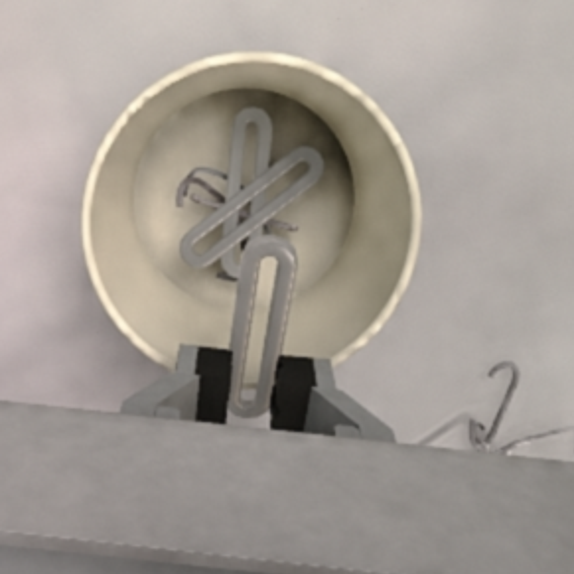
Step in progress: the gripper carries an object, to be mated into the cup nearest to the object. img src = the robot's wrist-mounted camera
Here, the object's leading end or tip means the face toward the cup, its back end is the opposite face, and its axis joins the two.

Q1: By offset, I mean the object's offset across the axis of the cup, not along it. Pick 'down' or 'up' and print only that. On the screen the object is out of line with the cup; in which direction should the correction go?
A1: up

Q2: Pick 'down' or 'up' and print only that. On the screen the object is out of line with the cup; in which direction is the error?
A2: down

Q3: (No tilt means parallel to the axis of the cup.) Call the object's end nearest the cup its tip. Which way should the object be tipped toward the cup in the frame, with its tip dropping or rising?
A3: dropping

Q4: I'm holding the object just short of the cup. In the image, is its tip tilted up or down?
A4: Up
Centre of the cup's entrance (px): (249, 231)
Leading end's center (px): (257, 329)
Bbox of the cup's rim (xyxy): [90, 62, 412, 381]
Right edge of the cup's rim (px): (412, 232)
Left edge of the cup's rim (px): (88, 230)
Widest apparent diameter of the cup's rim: 324 px
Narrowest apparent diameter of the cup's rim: 317 px
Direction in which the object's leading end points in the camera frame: [0.08, -0.59, 0.81]
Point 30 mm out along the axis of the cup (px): (253, 251)

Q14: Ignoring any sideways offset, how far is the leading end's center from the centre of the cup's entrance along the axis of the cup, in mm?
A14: Unclear when looking along the axis: probably 1 to 23 mm. A side view would help.
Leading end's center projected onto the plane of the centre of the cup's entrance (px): (255, 313)
